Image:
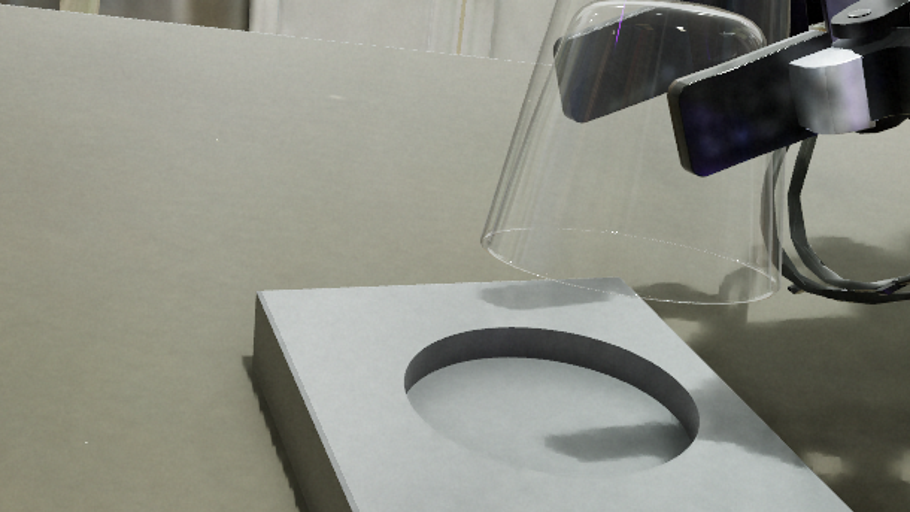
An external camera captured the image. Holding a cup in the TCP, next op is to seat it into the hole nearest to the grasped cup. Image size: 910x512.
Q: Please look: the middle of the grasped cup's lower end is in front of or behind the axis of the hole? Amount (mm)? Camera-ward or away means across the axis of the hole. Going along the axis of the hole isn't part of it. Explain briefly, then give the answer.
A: Bottom at x=627, y=262, hole at x=550, y=394
Gap along the axis ≈ 38.2 mm
Pushed straight in, it lands at x=602, y=392
Its miss has a component of 11.5 px away from the viewer
Scale that way ≈ 1.77 px/mm
Offset = 11.5 / 1.77 = 6.5 mm
Final answer: behind, 6.5 mm
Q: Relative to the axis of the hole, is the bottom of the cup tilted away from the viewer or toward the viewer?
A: toward
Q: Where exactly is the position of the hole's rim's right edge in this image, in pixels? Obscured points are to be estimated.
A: x=699, y=421
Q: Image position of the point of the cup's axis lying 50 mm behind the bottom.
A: x=661, y=65
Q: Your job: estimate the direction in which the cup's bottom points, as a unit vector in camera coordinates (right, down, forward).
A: [-0.11, 0.95, 0.28]
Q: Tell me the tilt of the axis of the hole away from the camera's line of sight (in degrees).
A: 61°
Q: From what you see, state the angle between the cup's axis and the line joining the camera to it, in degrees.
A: 78°
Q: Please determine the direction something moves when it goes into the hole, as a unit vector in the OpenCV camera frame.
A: [-0.08, 0.89, 0.45]
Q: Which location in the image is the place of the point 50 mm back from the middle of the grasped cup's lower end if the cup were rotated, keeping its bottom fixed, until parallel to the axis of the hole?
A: x=663, y=72
